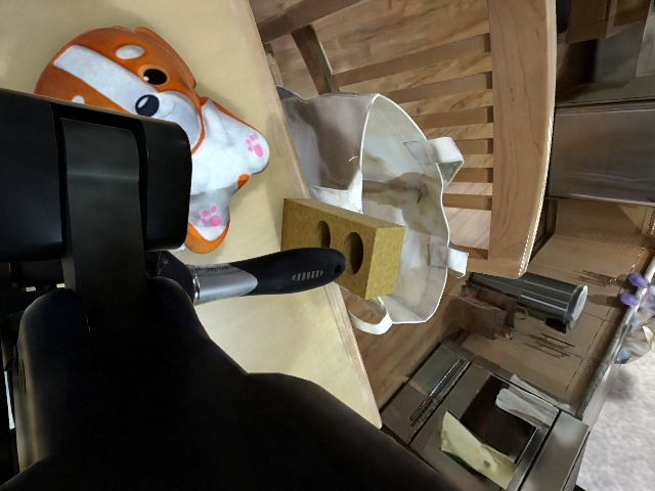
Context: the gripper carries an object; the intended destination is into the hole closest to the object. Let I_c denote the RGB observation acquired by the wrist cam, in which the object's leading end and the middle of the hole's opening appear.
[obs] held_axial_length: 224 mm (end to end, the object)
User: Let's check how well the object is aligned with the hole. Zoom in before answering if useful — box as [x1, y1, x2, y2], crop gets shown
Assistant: [170, 130, 410, 370]
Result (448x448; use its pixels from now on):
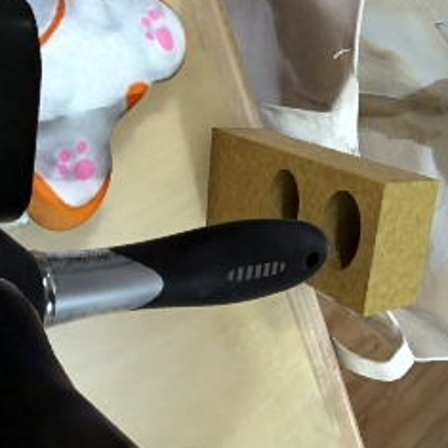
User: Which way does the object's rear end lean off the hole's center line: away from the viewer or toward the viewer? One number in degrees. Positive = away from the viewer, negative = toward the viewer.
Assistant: -2
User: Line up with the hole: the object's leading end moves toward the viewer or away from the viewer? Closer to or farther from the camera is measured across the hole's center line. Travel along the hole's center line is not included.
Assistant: Away
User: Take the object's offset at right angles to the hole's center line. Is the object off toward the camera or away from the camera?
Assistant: toward the camera
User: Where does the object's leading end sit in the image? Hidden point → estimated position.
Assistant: (326, 249)
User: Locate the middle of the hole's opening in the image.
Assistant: (339, 231)
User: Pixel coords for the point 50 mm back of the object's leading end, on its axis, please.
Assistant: (220, 265)
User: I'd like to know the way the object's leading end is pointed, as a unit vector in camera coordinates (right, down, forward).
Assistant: [0.75, -0.08, 0.65]
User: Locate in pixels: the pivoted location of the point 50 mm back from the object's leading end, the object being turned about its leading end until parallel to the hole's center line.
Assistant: (218, 265)
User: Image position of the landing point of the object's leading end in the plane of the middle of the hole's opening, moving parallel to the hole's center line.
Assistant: (346, 246)
